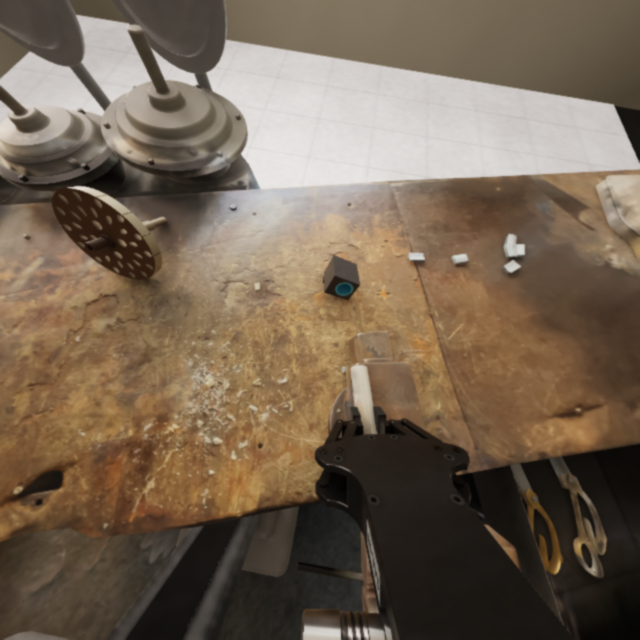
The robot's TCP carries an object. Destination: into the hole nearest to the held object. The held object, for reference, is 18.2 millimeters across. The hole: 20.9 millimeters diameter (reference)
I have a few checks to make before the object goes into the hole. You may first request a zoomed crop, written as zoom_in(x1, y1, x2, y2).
zoom_in(250, 240, 470, 460)
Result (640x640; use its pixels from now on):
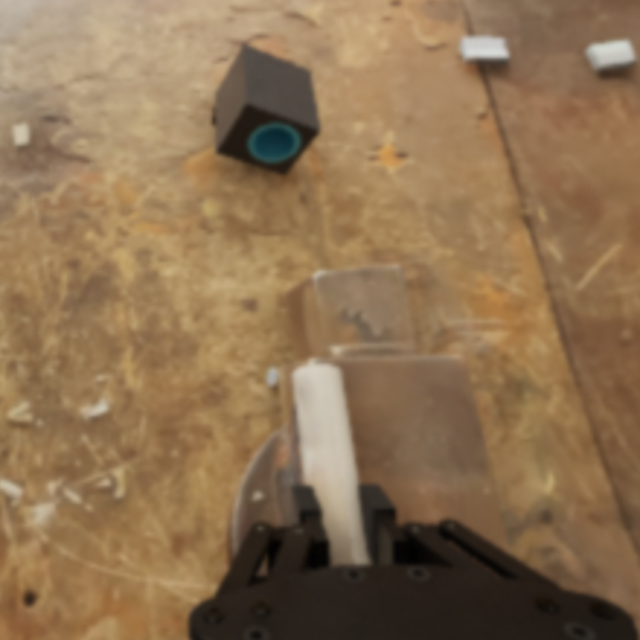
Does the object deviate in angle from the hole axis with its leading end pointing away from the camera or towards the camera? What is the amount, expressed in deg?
Towards, 4.9°
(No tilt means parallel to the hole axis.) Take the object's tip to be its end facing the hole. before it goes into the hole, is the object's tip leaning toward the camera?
yes
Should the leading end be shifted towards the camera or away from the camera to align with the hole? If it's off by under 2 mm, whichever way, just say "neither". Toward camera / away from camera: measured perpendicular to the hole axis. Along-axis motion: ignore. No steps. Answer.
Towards
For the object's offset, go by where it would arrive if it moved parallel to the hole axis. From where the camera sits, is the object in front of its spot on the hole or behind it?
behind
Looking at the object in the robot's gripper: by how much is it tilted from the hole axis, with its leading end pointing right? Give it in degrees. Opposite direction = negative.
-0.6
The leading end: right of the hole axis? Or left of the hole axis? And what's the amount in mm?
Right, 7.3 mm
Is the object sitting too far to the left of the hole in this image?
No
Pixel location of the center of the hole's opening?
x=274, y=143
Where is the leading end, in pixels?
x=316, y=372
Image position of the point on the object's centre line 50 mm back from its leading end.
x=335, y=519
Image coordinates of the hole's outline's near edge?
x=272, y=127
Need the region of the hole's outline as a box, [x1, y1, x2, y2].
[253, 127, 295, 158]
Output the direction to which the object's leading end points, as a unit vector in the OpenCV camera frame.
[-0.01, -0.83, 0.55]
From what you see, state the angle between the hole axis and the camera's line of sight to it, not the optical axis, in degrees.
42.6°
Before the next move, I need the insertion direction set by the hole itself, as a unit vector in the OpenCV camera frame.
[0.01, -0.78, 0.62]
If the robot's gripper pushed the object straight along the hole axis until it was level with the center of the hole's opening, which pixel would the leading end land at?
x=290, y=160
